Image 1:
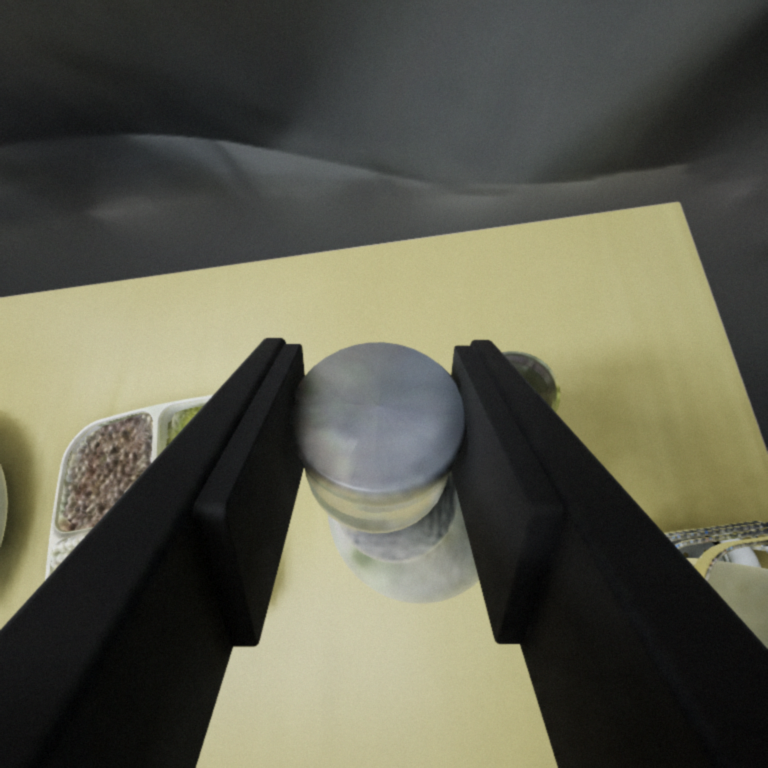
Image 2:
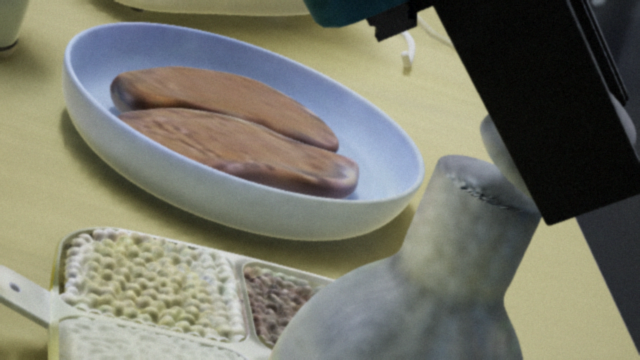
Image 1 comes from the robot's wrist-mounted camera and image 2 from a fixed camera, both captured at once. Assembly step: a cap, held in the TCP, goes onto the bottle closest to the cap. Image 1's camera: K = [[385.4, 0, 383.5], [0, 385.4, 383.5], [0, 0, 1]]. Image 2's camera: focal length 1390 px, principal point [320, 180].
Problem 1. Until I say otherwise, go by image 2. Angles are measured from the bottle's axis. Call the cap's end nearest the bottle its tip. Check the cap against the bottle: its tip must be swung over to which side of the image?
Right

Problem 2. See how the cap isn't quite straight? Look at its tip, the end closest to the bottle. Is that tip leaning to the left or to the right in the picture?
Left

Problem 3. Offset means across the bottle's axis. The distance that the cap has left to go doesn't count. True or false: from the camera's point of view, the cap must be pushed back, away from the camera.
False

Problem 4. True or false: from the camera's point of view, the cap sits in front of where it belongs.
False

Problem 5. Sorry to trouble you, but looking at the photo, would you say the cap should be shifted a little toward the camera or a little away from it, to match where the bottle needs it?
toward

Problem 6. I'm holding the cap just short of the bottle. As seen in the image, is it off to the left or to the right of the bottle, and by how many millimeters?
To the right, 5.3 mm

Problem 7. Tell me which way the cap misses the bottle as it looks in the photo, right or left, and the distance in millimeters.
Right, 5.3 millimeters

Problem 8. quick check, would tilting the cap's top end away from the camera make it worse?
no

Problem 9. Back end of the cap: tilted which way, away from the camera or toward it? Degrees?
Toward the camera, 6°

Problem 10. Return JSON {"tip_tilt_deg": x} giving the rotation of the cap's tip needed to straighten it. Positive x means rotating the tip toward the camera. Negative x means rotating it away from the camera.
{"tip_tilt_deg": 6}
